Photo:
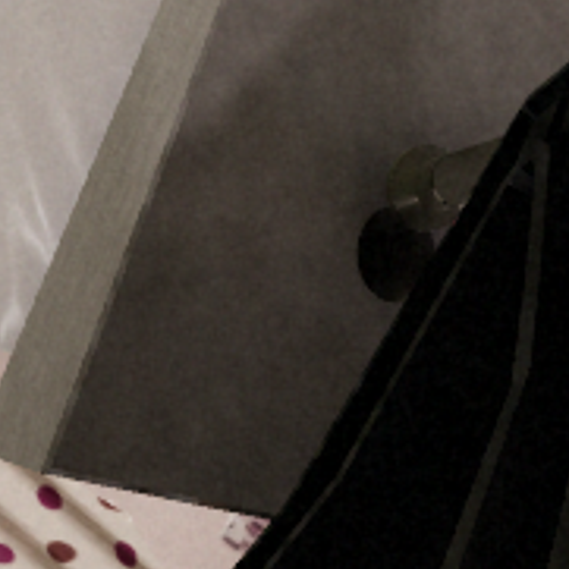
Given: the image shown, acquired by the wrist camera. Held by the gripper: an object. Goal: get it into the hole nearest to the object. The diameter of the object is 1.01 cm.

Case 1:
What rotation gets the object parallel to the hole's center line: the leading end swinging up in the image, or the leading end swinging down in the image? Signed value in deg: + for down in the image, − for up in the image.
1
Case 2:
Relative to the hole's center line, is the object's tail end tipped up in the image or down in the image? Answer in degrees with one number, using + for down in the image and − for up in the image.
1
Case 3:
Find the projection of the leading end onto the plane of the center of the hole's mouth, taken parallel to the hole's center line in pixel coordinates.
(400, 194)
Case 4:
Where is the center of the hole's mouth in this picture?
(397, 253)
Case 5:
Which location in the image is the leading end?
(421, 188)
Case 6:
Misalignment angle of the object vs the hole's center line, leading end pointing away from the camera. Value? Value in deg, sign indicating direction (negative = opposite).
10
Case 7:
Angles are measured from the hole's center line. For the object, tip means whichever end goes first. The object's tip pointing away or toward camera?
away
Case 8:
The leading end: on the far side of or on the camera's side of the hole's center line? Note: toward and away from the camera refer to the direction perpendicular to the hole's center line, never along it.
far side
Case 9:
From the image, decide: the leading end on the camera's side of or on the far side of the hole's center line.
far side
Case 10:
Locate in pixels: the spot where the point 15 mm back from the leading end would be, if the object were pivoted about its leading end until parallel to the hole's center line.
(490, 169)
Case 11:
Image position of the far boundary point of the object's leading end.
(457, 180)
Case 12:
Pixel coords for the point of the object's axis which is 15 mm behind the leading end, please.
(471, 175)
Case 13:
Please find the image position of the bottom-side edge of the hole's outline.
(406, 302)
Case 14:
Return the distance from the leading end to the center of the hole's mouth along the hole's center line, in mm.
5.5 mm
